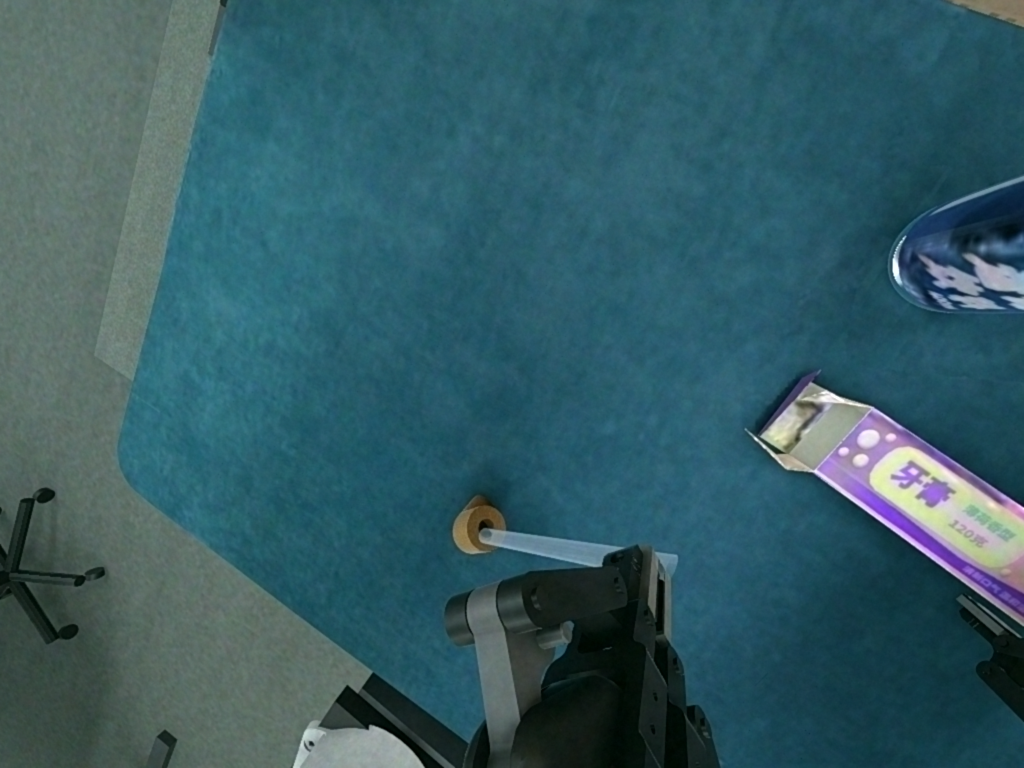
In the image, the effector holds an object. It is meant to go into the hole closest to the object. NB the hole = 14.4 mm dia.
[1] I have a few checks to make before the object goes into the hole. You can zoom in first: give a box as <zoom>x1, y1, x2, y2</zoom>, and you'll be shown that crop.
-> <zoom>430, 480, 530, 580</zoom>
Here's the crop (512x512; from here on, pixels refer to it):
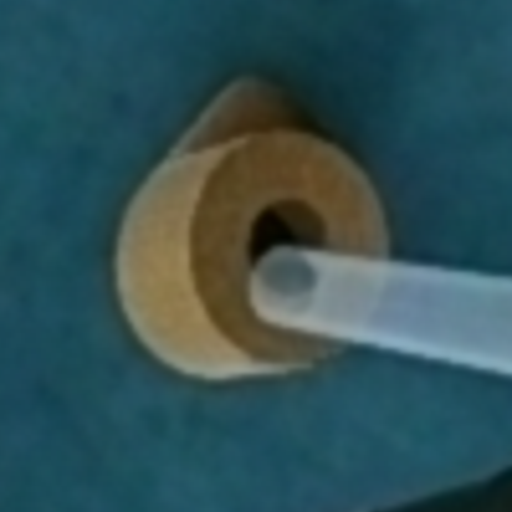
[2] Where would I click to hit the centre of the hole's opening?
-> [290, 246]
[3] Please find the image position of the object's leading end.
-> [283, 285]
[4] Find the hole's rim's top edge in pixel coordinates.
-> [282, 198]
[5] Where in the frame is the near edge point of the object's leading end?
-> [249, 292]
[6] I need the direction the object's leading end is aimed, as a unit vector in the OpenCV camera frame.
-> [-0.47, 0.23, 0.85]
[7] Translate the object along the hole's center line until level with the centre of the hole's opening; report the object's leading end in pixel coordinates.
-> [253, 291]
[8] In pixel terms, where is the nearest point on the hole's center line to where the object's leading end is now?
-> [320, 240]
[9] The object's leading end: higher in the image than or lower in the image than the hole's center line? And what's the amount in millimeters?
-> lower, 5 mm
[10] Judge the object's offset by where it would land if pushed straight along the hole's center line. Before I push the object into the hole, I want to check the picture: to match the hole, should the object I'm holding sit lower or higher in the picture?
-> higher
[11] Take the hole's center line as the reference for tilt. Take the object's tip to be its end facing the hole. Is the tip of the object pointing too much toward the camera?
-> No
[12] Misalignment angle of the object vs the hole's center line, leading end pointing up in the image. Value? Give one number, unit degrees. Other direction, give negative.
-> 8
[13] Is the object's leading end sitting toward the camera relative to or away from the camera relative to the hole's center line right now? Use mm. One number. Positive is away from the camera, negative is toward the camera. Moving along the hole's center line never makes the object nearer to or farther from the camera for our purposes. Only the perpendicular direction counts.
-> -7
